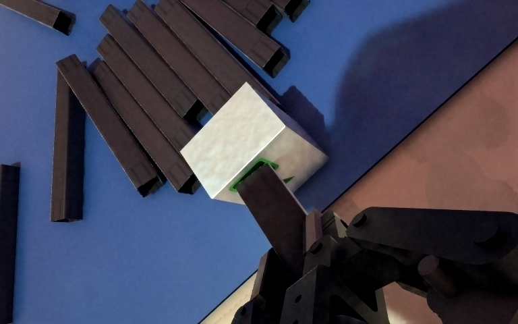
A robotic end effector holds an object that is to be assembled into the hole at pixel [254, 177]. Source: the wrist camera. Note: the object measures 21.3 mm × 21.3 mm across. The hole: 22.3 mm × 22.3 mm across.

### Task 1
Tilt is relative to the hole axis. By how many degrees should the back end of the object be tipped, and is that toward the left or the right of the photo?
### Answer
2°, toward the right.
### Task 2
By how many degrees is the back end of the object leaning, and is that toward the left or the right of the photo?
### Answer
2°, toward the left.
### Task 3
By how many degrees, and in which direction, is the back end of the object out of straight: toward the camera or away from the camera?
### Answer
6°, toward the camera
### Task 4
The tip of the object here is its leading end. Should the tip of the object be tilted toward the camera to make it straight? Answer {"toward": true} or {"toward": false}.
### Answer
{"toward": true}
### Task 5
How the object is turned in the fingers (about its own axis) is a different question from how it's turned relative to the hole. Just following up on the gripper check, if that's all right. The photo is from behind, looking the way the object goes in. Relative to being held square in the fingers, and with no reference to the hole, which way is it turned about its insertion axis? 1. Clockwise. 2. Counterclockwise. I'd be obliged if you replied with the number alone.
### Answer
1
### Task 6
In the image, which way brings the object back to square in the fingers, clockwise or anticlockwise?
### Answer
anticlockwise
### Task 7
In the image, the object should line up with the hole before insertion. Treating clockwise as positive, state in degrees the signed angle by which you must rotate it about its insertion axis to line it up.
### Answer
-10°
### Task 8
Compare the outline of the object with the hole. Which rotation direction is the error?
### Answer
Clockwise
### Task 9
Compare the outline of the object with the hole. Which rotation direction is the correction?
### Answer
Counterclockwise
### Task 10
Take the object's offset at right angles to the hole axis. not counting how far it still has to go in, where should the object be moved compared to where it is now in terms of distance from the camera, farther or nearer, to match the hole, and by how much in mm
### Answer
farther, 13 mm
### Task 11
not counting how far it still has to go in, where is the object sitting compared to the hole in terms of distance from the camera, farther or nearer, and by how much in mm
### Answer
nearer, 13 mm
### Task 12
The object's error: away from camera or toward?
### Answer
Toward the camera.
